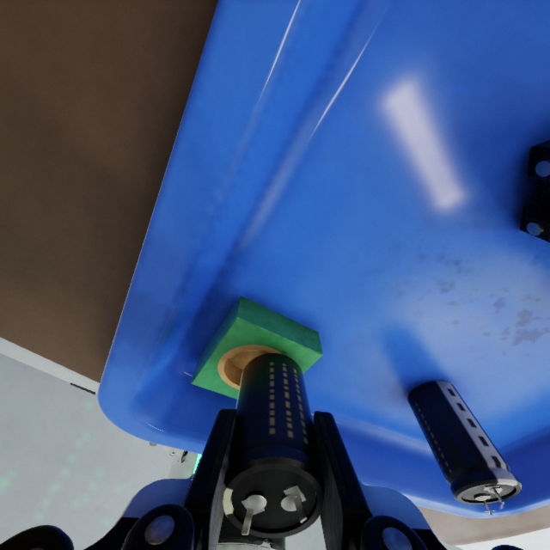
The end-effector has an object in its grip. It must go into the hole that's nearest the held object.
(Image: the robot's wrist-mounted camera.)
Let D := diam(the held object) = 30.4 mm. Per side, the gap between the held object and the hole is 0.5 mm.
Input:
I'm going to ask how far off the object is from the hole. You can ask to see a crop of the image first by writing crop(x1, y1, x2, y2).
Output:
crop(100, 220, 430, 550)
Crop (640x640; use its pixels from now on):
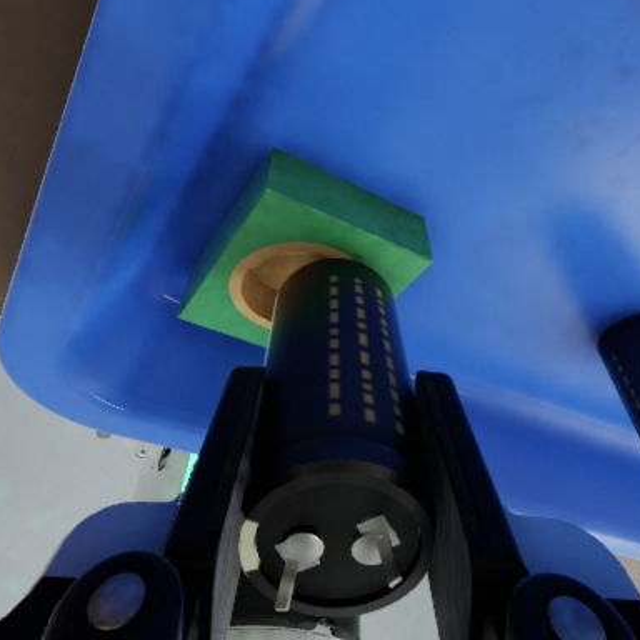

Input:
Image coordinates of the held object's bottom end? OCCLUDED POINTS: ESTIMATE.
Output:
(335, 309)

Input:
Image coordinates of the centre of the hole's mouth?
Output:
(300, 291)

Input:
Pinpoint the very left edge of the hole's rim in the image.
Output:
(240, 290)

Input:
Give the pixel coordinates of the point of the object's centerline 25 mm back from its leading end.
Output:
(335, 392)

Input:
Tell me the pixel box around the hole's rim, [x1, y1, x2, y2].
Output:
[241, 251, 359, 327]

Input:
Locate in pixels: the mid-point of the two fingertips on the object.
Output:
(338, 418)

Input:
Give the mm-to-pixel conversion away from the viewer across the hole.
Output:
2.4

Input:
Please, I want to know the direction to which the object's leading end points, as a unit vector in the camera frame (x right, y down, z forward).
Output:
[-0.02, -0.24, 0.97]

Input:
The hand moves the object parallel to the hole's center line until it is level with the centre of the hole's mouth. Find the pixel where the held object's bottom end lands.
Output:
(335, 286)

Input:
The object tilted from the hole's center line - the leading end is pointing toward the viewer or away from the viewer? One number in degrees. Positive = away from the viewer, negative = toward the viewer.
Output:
17

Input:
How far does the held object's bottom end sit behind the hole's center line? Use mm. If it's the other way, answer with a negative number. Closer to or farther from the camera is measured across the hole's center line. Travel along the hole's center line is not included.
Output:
-2.5

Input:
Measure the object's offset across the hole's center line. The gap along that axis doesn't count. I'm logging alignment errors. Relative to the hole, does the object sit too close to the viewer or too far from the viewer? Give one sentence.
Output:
It sits too close to the viewer.

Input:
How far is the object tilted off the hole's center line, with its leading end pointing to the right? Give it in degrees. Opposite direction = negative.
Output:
0

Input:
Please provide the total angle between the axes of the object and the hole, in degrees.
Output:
17
